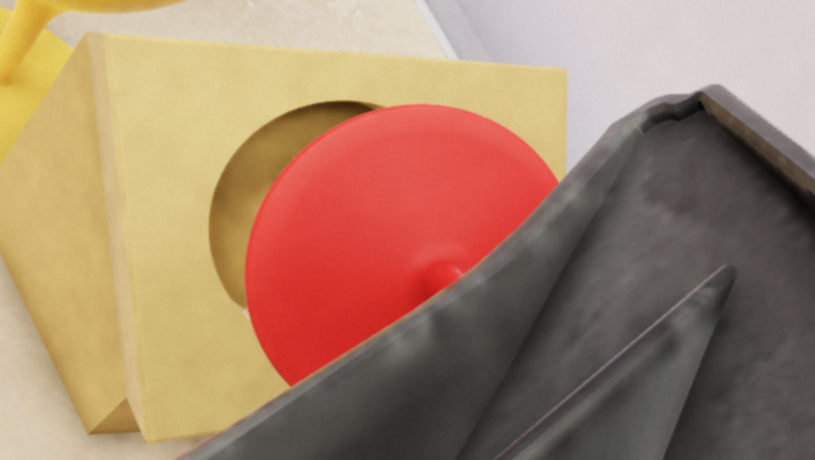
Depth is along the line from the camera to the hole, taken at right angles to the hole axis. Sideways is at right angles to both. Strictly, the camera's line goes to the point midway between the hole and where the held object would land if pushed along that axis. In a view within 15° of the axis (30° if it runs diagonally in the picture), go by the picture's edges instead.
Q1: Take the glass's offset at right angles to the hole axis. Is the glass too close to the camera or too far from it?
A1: Too close
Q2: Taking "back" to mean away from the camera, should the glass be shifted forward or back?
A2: back
